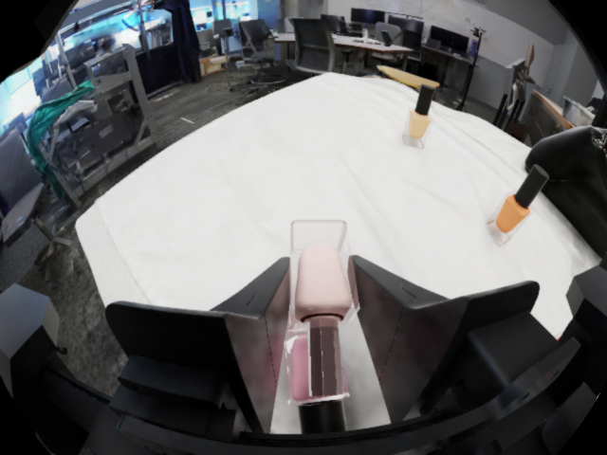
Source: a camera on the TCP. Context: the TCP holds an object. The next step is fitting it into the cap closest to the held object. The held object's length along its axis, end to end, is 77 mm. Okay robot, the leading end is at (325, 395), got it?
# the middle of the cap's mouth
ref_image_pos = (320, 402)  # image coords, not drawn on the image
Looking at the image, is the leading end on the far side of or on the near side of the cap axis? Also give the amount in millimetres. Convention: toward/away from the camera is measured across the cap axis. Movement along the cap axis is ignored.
Unclear from this view: probably between 4.0 mm to the near side and 21.0 mm to the far side. A closer look or another angle would help.

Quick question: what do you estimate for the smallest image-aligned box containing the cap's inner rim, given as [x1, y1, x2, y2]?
[301, 399, 338, 404]

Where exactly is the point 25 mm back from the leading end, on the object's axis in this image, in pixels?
(323, 335)

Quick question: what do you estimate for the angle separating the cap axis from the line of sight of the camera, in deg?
86

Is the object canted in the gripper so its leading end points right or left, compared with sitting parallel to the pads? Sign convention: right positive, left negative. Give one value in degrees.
-1

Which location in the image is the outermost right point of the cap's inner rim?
(338, 399)

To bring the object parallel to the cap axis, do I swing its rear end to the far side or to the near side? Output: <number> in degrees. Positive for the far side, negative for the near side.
0

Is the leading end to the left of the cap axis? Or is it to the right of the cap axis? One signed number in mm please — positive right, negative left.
2.5

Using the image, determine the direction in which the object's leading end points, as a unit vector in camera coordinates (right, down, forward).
[0.02, 0.77, -0.63]
